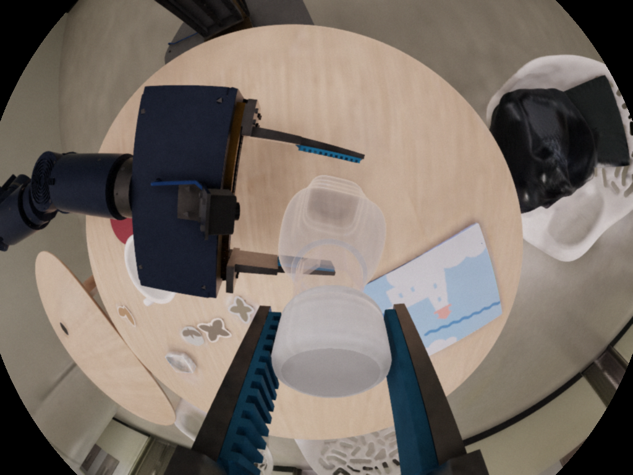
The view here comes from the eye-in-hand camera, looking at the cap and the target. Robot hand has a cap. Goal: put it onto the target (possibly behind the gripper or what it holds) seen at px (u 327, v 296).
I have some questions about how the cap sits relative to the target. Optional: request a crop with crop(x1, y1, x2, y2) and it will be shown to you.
crop(240, 240, 410, 410)
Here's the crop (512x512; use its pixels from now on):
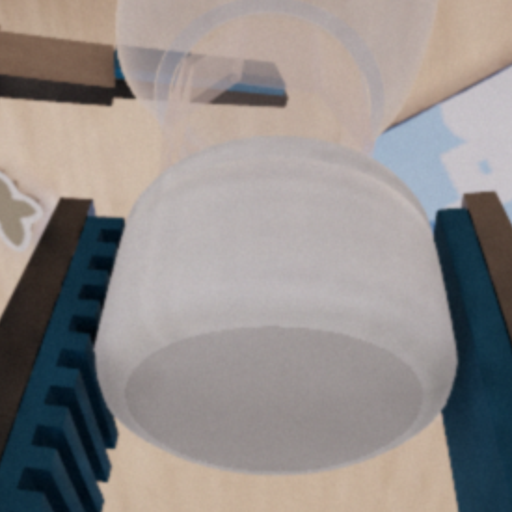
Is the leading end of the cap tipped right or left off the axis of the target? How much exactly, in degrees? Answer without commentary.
Left, 0.9°
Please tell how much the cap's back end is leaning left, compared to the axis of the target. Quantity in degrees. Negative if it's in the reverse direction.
-0.9
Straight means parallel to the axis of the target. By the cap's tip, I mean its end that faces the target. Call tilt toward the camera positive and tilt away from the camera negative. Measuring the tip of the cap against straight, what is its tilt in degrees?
+7.3°
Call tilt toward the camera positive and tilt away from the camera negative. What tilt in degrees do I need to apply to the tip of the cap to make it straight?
-7.3°
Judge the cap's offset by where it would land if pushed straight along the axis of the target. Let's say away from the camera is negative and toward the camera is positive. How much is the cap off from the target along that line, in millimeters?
-1.5 mm
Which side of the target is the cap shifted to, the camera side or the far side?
The far side, 1.5 mm.
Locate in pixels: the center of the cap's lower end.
[277, 240]
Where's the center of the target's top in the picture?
[264, 171]
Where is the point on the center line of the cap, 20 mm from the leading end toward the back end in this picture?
[274, 395]
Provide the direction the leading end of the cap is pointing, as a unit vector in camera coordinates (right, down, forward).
[0.06, -0.43, 0.90]
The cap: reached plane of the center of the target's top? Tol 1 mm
No
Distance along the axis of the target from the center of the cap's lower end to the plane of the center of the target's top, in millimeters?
11.7 mm
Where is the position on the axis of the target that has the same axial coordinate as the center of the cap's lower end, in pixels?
[260, 229]
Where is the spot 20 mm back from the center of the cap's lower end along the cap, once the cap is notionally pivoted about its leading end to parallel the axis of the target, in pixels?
[272, 379]
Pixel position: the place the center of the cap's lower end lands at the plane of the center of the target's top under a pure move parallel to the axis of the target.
[279, 182]
